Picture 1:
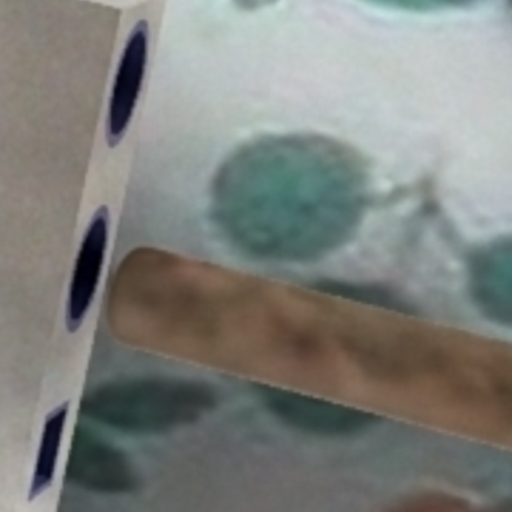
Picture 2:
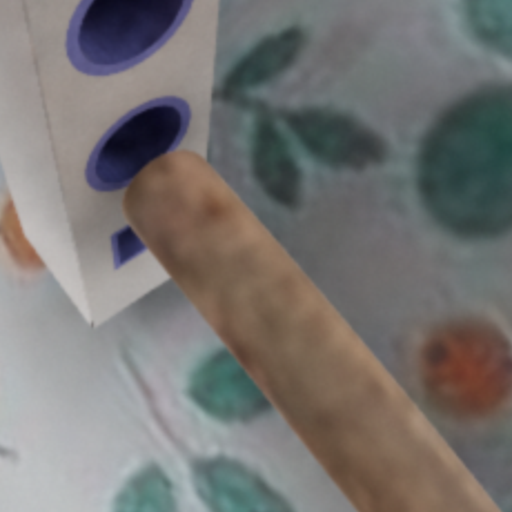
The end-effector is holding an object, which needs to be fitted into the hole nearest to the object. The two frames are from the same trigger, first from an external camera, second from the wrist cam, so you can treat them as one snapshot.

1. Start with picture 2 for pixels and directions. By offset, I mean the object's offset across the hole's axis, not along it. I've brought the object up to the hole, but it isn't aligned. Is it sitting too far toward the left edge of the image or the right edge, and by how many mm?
The left edge, 2 mm
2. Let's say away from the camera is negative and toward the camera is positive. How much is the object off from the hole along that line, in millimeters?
-2 mm
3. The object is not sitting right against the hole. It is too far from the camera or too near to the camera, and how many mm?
Too far from the camera, by 2 mm.
